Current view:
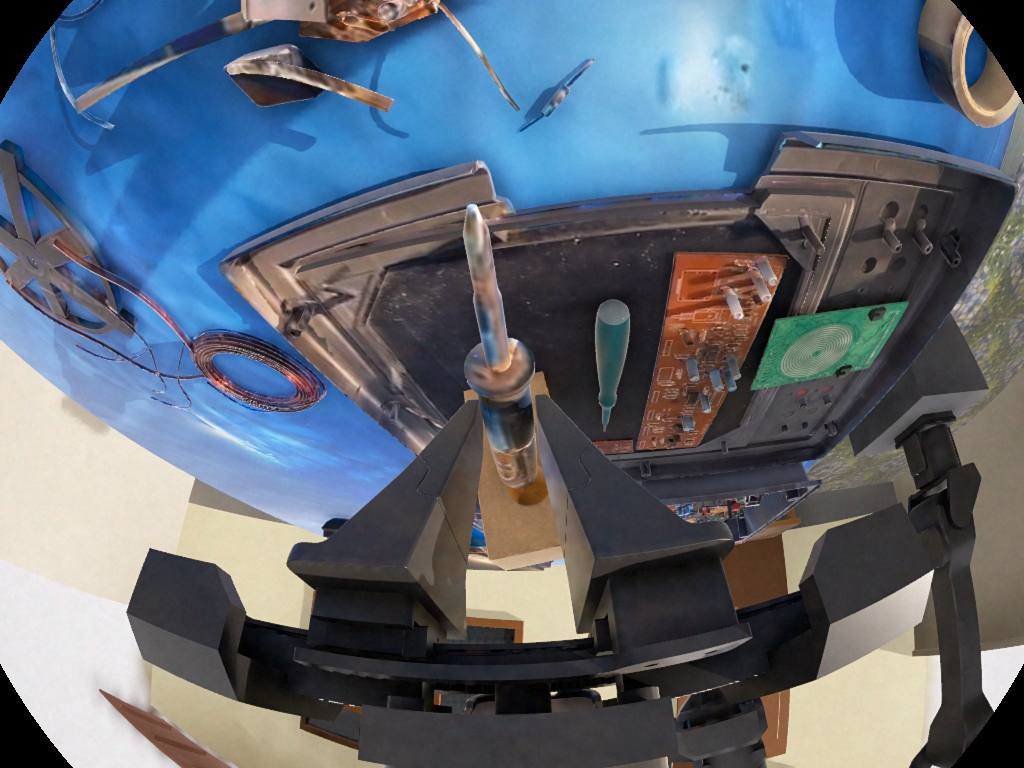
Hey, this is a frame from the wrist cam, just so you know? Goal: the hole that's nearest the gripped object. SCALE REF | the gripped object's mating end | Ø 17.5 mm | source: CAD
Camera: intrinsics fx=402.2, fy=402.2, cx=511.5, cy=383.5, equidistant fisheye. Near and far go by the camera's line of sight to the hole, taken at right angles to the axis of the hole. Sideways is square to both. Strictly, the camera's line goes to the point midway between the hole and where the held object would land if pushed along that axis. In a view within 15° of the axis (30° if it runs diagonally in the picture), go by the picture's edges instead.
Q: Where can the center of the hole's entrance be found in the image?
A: x=528, y=484

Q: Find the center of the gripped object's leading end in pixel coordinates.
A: x=518, y=471

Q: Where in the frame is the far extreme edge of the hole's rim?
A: x=519, y=466

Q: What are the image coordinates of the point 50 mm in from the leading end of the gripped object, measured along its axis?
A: x=508, y=417

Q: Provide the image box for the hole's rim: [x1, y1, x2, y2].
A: [507, 464, 550, 505]

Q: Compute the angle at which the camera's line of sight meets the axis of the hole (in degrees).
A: 20 degrees

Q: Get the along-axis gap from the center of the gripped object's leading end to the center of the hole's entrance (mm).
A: 19.1 mm

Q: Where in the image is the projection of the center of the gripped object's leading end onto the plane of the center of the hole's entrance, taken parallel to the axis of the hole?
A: x=524, y=485

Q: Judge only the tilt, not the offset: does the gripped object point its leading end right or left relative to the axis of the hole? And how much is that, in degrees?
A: Left, 6 degrees

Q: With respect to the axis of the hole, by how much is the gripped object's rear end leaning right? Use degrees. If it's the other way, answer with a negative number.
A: 6
